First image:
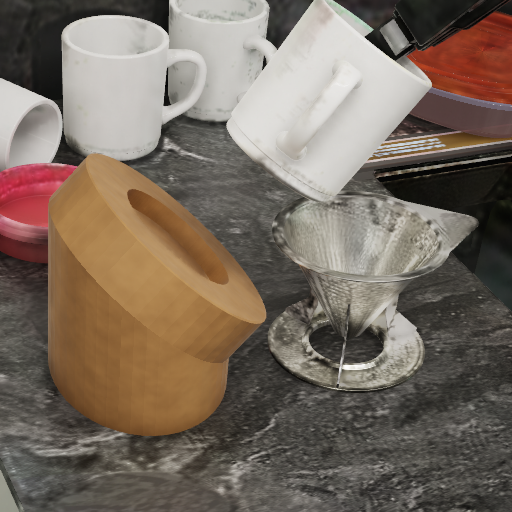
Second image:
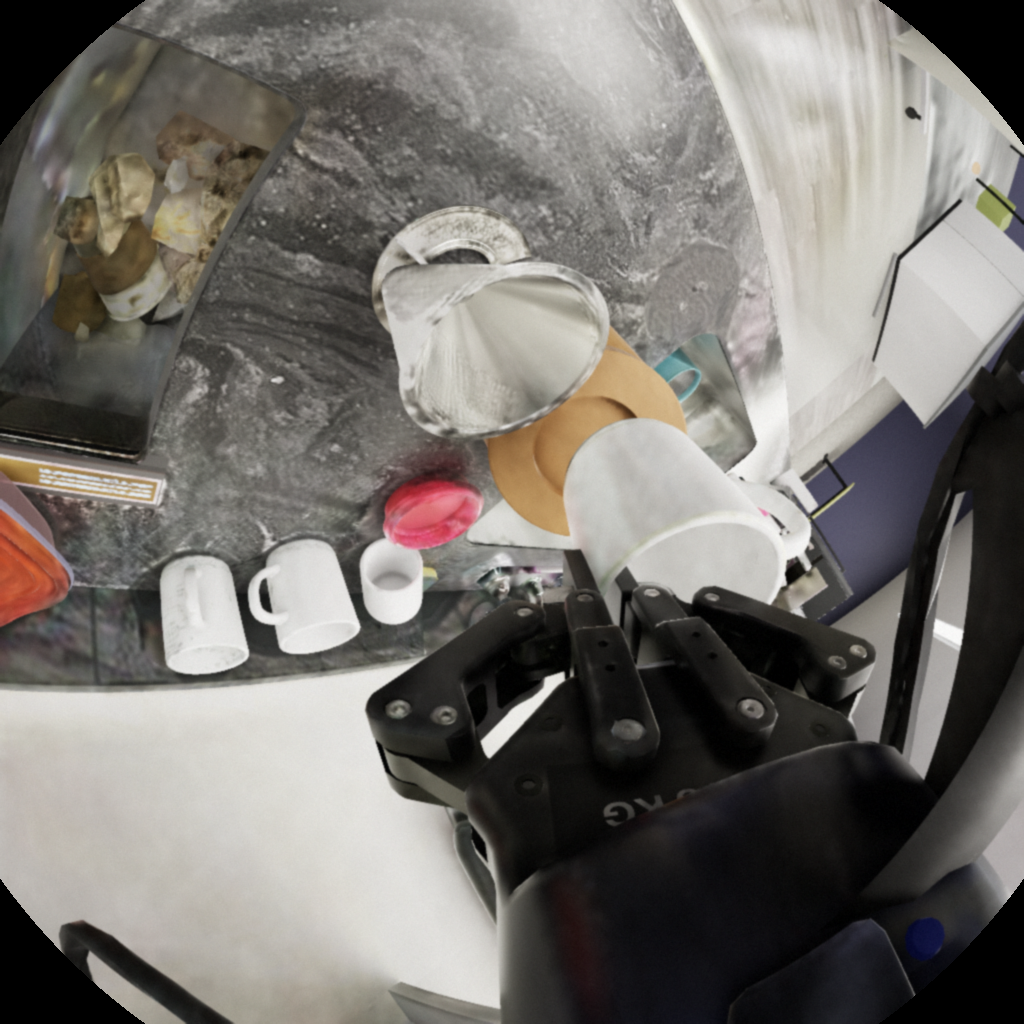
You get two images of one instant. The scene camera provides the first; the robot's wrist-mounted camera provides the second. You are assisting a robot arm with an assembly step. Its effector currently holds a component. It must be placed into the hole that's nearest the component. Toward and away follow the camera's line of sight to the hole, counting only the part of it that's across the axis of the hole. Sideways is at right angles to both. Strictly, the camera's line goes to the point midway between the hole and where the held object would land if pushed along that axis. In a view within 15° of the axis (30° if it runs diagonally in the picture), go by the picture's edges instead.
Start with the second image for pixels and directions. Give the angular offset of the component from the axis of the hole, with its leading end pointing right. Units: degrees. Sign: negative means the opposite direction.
-1
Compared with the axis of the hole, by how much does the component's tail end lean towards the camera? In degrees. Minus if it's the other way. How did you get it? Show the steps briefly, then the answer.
If it were straight, the component would be seen about 29° from end-on
It's seen about 35° from end-on
Its tail end leans 35 - 29 = 6° farther from the camera, so its leading end points closer to the camera
Answer: -6
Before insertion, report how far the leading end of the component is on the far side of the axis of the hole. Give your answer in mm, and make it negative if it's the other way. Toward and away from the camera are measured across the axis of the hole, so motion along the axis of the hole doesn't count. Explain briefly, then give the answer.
The second image: leading end at [631, 479], hole at [590, 451]
The first image: leading end at [276, 163], hole at [178, 236]
Let g be the gap along the axis, d the offset away from the second image's camera, and s the offset to the right in the second image
s ≈ 15.0 mm
In the second image it looks 21.7 mm out along the axis: 0.4 g + 0.91 d - 0.06 s = 21.7
In the first image it looks 68.0 mm out along the axis: 0.97 g - 0.08 d - 0.22 s = 68.0
Solving: g = 72.9 mm, d = -7.2 mm
Answer: -7.2
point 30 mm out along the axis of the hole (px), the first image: [212, 199]
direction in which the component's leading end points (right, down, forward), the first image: [-0.61, 0.76, 0.25]
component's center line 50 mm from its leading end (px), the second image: [661, 538]
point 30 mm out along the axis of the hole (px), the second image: [598, 469]
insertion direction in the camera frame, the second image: [0.01, -0.50, 0.87]
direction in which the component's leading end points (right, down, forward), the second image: [-0.04, -0.57, 0.82]
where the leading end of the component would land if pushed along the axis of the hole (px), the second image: [606, 433]
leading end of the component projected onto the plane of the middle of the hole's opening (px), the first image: [190, 254]
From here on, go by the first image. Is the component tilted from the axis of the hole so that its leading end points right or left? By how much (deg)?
right, 5°
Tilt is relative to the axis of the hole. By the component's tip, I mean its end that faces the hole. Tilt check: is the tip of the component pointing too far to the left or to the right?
right
